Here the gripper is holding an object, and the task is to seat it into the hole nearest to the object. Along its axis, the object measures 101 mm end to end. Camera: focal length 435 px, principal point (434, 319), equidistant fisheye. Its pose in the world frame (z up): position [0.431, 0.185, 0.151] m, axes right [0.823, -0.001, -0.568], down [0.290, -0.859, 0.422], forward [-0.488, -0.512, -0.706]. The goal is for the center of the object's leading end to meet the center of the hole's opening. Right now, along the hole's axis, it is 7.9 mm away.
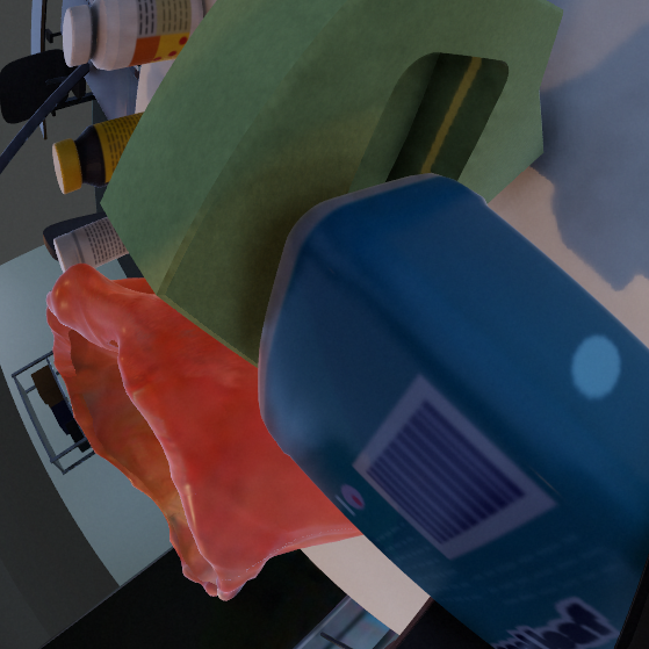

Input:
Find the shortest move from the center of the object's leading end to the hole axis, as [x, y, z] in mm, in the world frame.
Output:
[5.3, 9.7, -26.8]
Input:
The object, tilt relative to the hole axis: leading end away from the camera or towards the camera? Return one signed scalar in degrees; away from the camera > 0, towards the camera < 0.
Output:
1
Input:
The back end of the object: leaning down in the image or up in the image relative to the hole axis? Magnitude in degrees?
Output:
1° down
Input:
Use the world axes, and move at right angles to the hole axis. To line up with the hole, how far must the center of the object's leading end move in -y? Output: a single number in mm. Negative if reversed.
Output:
-9.7
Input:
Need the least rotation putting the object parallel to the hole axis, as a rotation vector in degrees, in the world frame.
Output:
[0, 1, 0]
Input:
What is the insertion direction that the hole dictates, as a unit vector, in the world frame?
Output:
[-0.88, 0.47, 0.00]
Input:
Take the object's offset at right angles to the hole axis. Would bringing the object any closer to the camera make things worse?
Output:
Yes
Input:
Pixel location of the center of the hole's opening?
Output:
(408, 194)
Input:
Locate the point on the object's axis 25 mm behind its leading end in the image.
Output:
(425, 401)
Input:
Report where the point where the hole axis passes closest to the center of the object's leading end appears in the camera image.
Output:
(435, 216)
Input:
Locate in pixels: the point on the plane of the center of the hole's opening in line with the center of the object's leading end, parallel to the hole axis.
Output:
(299, 274)
